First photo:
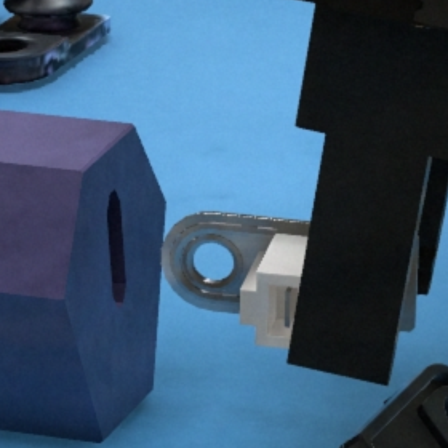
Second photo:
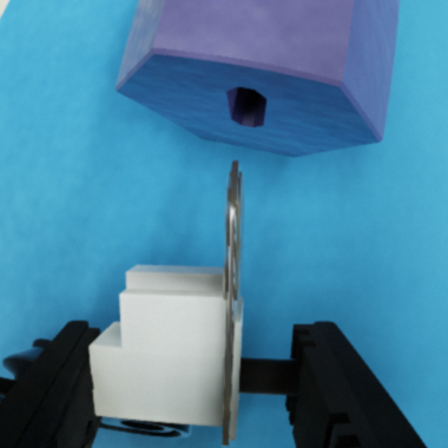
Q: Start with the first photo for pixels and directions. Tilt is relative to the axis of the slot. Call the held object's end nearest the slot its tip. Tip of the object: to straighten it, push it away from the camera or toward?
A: Away
